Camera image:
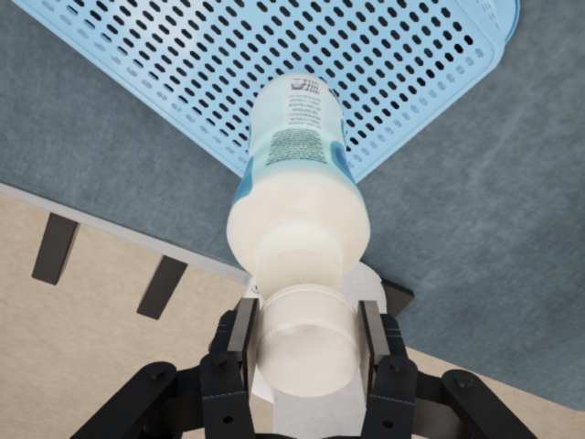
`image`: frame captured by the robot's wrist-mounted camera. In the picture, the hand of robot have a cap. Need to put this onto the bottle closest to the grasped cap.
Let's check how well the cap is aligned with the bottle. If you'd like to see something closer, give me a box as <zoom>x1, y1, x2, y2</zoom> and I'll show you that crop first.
<zoom>250, 210, 430, 390</zoom>
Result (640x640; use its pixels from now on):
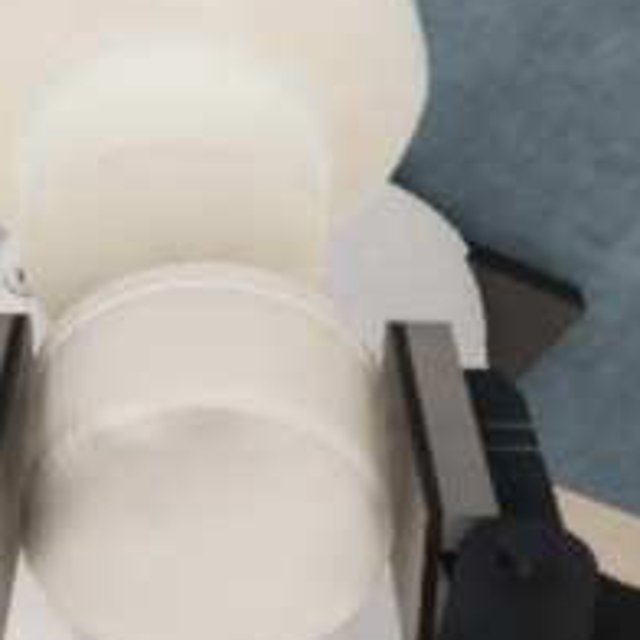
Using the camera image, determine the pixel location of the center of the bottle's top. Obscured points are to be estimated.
[173, 258]
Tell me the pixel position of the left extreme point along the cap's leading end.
[26, 404]
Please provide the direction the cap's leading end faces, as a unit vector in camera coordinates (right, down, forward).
[0.02, -0.51, 0.86]
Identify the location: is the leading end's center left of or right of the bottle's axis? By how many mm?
right, 3.1 mm
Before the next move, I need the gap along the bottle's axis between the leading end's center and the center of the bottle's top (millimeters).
9.5 mm
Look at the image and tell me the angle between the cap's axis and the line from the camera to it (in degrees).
42°
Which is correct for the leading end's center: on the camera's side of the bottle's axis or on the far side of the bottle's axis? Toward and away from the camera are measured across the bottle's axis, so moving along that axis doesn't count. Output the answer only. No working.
far side
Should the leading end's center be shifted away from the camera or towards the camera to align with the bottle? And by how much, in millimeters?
towards, 13.2 mm
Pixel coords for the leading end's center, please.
[205, 403]
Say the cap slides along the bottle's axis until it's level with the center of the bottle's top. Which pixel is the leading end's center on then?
[203, 341]
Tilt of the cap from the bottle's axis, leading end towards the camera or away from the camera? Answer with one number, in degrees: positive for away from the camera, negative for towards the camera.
+6
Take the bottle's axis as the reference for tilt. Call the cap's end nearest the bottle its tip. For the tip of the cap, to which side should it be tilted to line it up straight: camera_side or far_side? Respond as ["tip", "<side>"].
["tip", "camera_side"]
